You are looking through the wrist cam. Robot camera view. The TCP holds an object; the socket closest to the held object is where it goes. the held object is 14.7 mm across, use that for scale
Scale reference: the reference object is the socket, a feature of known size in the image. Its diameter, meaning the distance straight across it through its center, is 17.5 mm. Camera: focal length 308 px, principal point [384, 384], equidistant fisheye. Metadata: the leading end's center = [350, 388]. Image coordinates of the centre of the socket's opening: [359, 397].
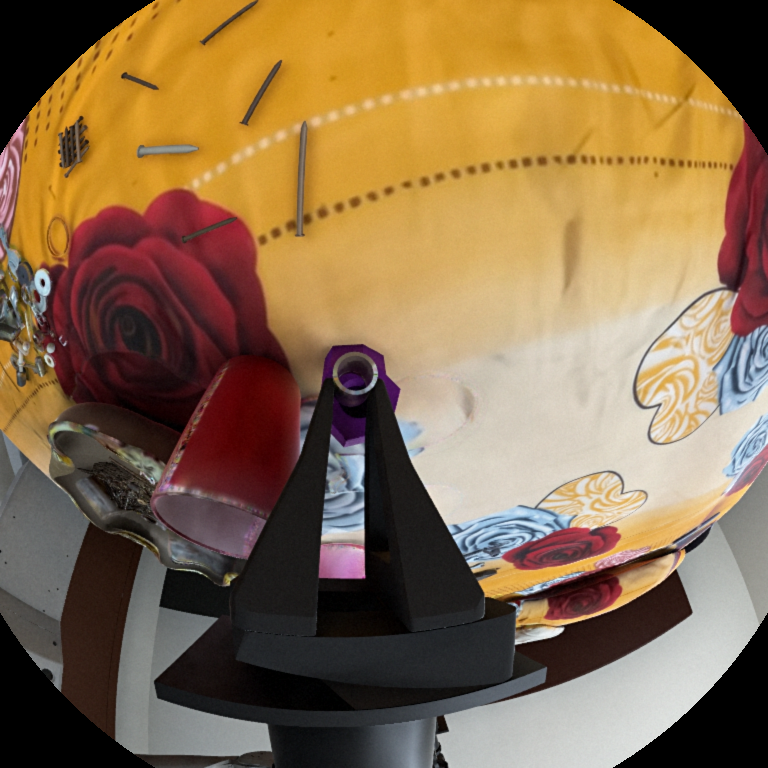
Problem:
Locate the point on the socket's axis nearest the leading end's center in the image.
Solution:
[361, 390]
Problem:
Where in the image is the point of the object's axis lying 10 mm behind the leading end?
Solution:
[352, 381]
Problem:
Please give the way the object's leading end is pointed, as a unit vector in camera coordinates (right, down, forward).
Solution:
[-0.18, 0.26, 0.95]
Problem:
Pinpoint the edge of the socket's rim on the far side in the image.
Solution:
[364, 378]
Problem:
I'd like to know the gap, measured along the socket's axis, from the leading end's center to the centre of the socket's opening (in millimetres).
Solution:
10 mm
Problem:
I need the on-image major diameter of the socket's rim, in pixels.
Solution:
42 px
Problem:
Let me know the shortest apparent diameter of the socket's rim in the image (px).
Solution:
40 px
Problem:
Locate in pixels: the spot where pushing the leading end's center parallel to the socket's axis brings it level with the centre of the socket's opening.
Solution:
[349, 395]
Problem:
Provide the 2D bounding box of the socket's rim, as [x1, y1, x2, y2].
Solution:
[338, 378, 379, 418]
